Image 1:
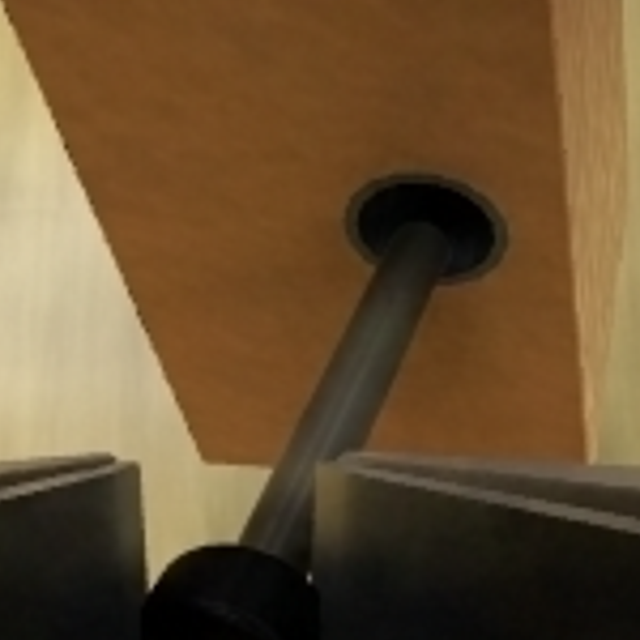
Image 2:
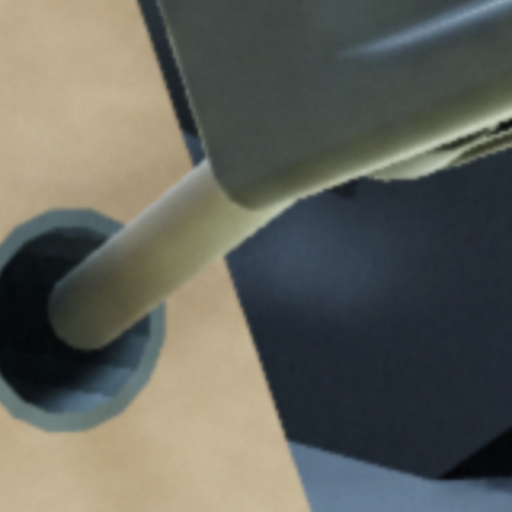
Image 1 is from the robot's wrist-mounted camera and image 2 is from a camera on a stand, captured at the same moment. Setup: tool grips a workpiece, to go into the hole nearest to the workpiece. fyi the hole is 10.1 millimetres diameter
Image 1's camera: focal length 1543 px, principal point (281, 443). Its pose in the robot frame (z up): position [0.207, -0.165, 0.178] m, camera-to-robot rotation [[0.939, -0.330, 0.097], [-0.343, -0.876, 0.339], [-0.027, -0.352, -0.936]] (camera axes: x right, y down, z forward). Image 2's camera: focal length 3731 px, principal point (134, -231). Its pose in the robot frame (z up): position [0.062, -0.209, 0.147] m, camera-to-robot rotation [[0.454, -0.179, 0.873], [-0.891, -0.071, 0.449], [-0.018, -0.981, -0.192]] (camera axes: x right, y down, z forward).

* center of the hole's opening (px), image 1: (425, 231)
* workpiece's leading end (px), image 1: (423, 240)
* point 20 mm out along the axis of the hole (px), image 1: (375, 457)
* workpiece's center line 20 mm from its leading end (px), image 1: (353, 388)
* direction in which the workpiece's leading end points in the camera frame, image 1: [0.29, -0.56, 0.77]
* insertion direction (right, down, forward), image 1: [0.21, -0.82, 0.53]
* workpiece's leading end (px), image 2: (79, 316)
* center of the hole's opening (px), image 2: (69, 320)
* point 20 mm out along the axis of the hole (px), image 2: (261, 348)
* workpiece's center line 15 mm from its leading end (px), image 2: (173, 241)
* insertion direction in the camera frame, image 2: [-0.49, 0.06, 0.87]
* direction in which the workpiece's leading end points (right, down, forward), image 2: [-0.33, 0.38, 0.86]
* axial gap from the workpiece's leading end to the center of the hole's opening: 1 mm
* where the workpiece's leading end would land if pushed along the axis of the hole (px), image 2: (69, 314)
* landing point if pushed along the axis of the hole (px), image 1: (425, 229)

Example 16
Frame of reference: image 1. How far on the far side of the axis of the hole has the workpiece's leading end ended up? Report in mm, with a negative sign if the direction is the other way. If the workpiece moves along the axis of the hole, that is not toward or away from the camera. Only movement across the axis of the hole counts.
0

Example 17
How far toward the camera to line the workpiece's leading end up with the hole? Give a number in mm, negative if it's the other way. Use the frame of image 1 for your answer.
0

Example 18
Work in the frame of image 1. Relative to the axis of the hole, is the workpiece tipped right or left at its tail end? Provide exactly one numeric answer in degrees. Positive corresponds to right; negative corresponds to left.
-7

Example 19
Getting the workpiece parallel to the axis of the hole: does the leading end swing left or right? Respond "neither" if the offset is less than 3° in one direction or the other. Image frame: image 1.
left

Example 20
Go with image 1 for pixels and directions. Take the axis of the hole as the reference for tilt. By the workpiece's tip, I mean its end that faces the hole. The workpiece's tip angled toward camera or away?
away

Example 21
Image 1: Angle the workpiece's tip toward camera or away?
toward
